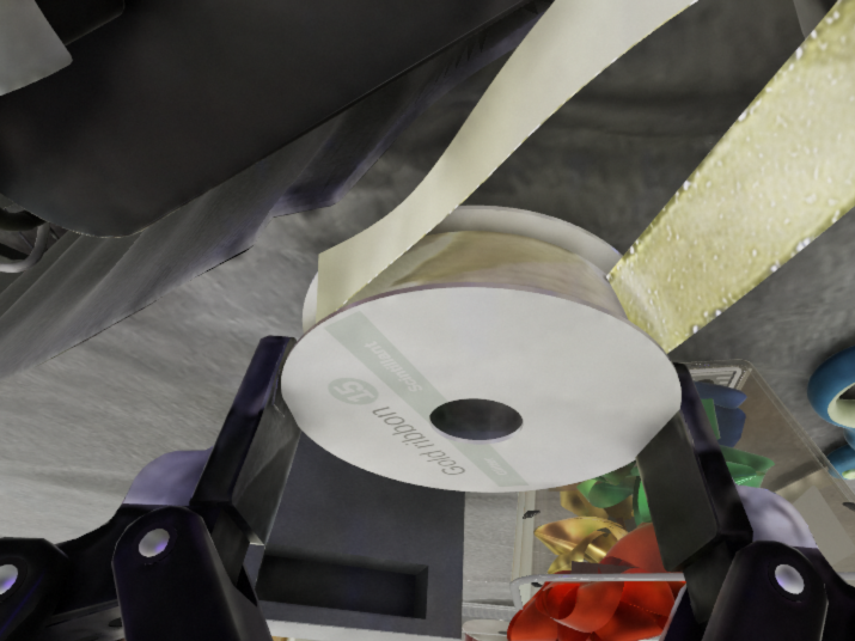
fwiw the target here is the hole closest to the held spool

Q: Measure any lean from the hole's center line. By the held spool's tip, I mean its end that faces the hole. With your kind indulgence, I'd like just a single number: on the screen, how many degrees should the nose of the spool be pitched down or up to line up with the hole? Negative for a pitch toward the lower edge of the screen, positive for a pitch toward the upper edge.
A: -2°
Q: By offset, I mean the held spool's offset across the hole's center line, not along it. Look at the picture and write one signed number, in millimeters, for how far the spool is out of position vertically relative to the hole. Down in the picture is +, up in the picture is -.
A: -17 mm
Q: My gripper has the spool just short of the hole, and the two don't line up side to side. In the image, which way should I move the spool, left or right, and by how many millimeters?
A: Left, 2 mm
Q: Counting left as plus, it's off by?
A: -2 mm
